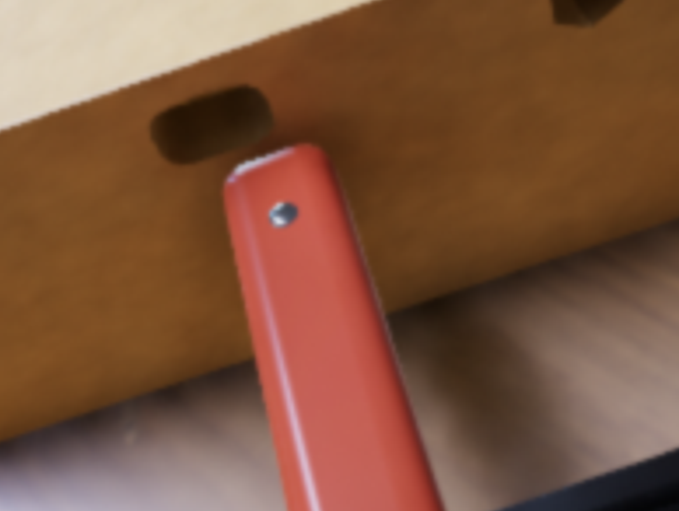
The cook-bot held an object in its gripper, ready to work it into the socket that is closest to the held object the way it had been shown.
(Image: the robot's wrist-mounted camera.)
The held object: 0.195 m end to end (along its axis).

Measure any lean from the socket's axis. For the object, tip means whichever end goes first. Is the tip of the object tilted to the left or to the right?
The tip is tilted to the left.
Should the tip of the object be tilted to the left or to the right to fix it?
The tip should be tilted to the right.
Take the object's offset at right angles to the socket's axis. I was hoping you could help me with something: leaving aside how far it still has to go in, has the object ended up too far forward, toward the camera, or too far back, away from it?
back
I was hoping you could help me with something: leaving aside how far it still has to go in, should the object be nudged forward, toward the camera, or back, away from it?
forward
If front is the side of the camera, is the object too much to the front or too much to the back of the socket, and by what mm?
Too much to the back, 8 mm.
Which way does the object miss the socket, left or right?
right
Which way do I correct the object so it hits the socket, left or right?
left
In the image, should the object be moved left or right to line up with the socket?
Left
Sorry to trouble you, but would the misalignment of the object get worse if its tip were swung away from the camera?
No
